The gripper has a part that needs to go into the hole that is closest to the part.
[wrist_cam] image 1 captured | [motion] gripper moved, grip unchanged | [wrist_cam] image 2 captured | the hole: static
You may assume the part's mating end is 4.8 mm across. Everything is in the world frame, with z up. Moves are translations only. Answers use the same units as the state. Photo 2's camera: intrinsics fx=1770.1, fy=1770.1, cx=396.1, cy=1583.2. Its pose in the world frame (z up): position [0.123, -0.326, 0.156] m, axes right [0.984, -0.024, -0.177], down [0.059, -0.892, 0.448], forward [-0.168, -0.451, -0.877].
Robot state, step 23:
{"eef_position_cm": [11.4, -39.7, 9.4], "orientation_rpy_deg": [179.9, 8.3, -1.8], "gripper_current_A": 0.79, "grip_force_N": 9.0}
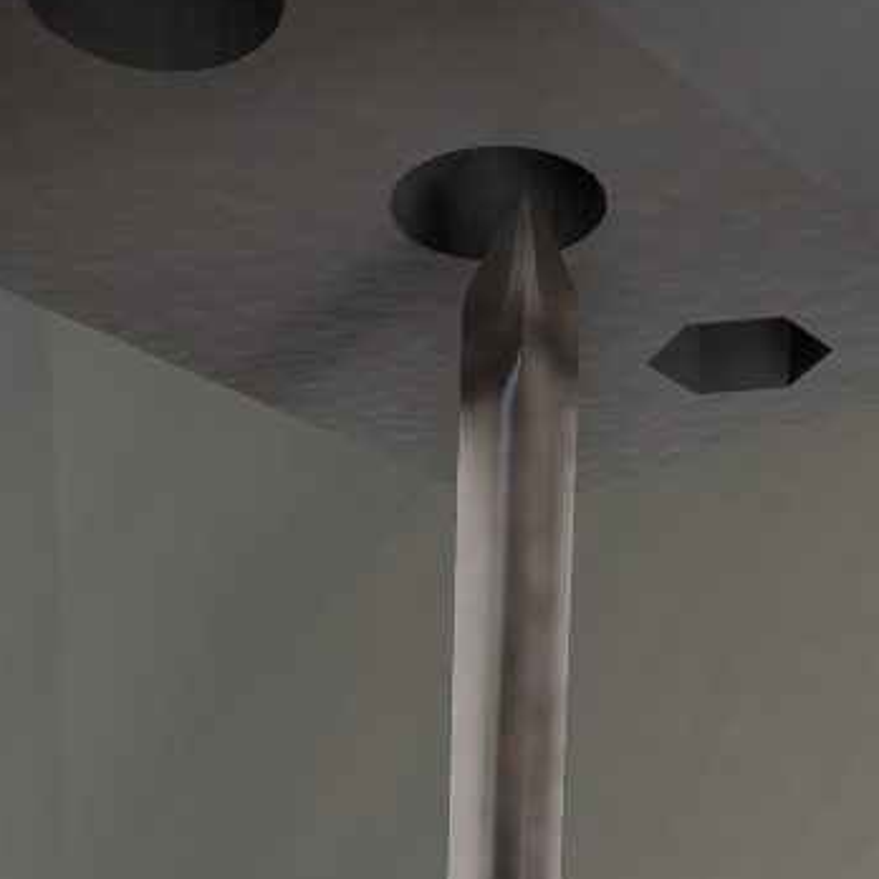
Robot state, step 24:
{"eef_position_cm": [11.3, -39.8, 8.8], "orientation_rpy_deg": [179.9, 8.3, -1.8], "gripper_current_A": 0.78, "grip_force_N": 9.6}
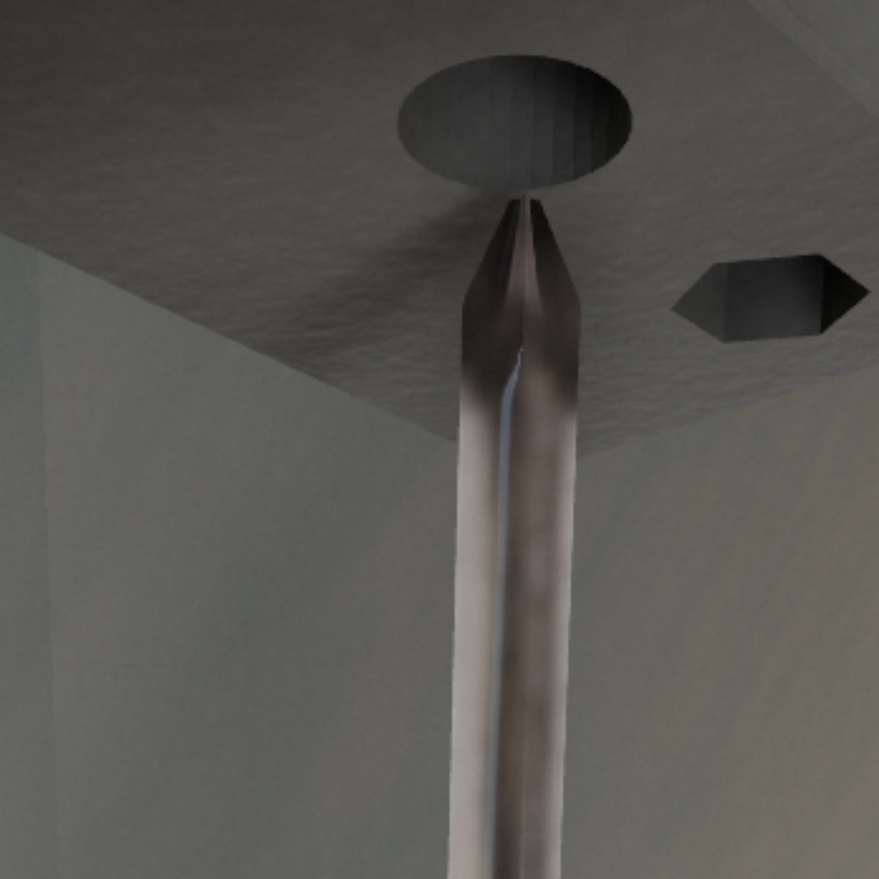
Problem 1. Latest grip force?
9.6 N
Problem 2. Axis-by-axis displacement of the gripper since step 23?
[-0.1, -0.1, -0.6]
